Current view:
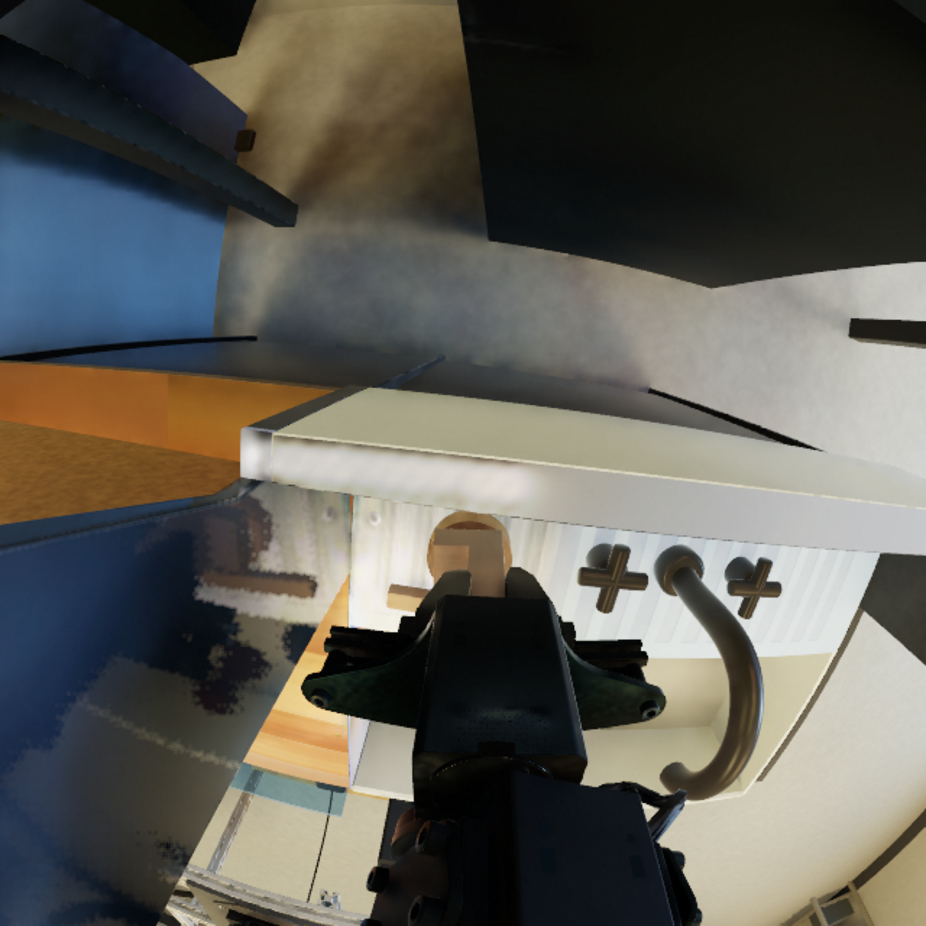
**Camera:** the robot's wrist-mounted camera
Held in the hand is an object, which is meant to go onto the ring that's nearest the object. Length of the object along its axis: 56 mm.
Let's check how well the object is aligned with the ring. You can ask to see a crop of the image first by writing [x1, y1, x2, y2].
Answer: [410, 450, 570, 610]
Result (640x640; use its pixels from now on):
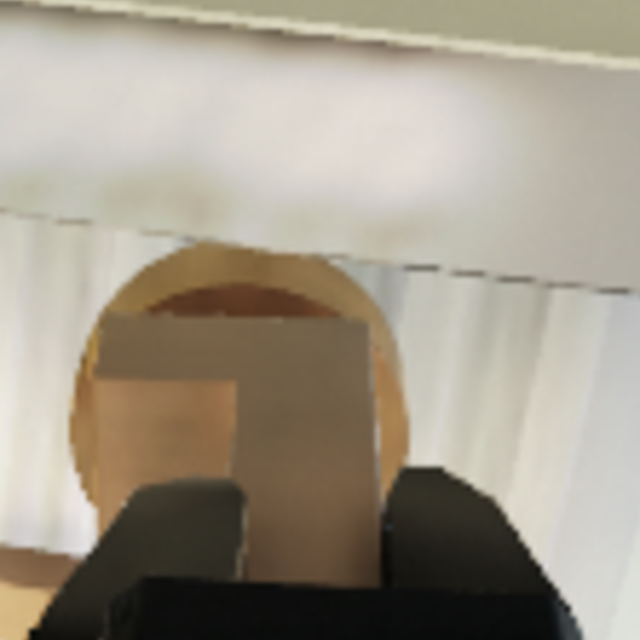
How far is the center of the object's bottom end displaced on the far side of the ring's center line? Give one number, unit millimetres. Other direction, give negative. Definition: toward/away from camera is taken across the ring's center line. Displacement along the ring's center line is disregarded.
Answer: -3
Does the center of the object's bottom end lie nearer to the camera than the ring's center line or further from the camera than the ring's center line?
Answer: nearer
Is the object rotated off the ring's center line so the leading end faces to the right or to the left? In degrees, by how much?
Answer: 0 degrees
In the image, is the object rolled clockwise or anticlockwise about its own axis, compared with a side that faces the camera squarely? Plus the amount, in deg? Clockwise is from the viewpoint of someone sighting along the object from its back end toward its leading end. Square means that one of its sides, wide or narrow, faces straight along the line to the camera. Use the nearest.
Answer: 2 degrees anticlockwise
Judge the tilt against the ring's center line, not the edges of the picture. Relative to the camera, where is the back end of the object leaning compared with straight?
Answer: Away from the camera
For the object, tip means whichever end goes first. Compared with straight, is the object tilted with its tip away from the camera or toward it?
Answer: It's tilted with its tip toward the camera.
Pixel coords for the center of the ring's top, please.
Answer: (239, 440)
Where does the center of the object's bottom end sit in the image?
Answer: (235, 422)
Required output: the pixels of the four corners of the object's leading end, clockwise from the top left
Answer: (104, 310), (370, 317), (359, 525), (108, 518)
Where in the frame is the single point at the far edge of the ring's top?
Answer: (231, 586)
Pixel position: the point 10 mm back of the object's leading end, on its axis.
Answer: (232, 469)
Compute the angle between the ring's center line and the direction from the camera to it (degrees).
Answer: 27
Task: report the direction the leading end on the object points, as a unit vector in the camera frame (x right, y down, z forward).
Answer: [0.04, -0.34, 0.94]
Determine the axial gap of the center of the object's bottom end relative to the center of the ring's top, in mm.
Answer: 2
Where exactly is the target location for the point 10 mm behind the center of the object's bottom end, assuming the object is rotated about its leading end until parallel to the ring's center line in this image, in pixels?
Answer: (232, 462)
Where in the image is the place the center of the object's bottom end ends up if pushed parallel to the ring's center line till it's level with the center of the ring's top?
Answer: (235, 414)
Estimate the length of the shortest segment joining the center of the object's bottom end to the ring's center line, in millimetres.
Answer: 4
